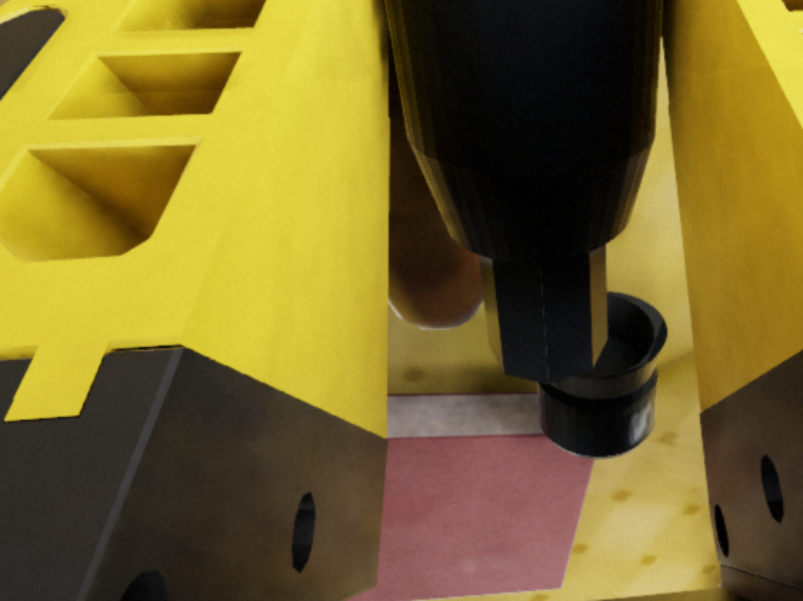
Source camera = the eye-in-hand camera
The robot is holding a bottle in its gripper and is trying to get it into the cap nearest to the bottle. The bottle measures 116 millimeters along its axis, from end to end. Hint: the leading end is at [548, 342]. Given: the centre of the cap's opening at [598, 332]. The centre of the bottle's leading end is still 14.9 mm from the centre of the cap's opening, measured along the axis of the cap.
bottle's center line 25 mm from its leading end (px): [541, 207]
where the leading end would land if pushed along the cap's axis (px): [550, 406]
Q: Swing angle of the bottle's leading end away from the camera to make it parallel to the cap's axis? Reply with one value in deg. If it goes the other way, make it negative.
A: 4
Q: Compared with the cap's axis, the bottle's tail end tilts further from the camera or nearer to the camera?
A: further
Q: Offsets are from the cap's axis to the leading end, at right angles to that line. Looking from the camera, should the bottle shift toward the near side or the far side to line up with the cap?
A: Far side
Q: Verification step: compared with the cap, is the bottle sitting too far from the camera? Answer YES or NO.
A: NO
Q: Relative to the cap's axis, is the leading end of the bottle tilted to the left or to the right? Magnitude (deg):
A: 1° right
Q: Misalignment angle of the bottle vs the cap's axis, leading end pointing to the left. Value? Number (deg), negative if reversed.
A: -1
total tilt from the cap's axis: 5°
